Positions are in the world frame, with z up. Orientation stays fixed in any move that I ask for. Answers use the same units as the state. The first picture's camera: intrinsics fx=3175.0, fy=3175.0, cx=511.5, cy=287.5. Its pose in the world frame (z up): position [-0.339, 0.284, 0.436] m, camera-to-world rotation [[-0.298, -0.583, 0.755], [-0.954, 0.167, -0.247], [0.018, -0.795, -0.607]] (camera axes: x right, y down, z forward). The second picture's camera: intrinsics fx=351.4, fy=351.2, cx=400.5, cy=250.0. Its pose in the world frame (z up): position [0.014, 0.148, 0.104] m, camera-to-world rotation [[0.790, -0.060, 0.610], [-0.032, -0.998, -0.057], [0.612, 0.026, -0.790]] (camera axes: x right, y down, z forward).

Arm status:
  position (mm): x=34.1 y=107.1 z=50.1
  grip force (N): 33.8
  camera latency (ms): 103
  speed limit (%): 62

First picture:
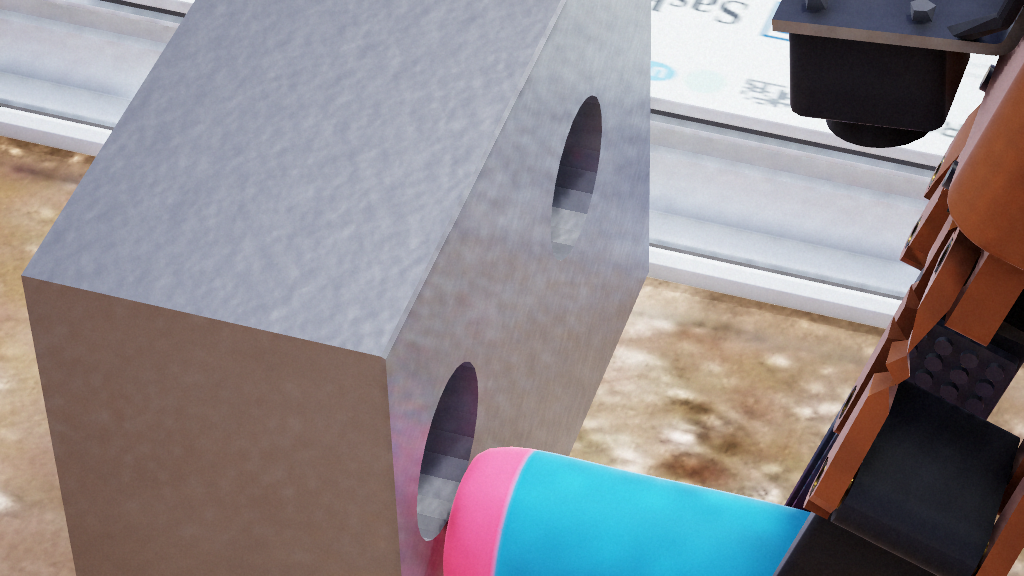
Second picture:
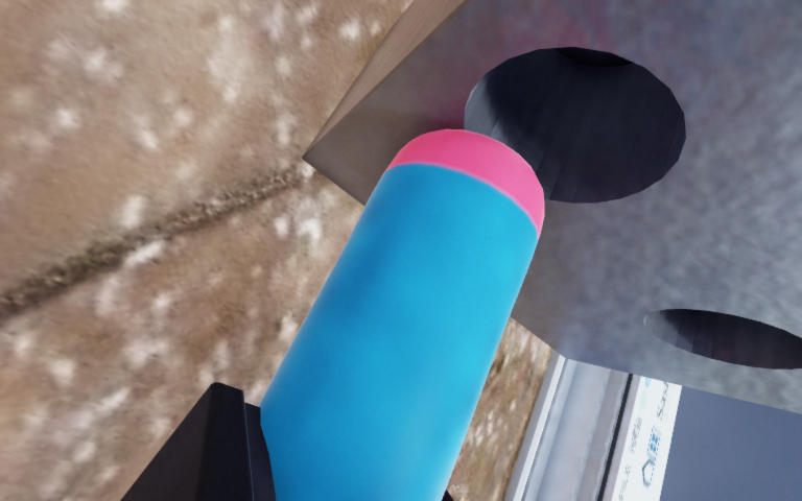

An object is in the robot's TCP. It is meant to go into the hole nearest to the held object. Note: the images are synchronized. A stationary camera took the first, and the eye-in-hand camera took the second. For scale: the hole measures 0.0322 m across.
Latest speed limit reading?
62%

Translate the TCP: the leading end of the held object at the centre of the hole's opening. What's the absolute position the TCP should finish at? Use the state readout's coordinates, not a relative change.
x=34.3 y=109.8 z=67.7
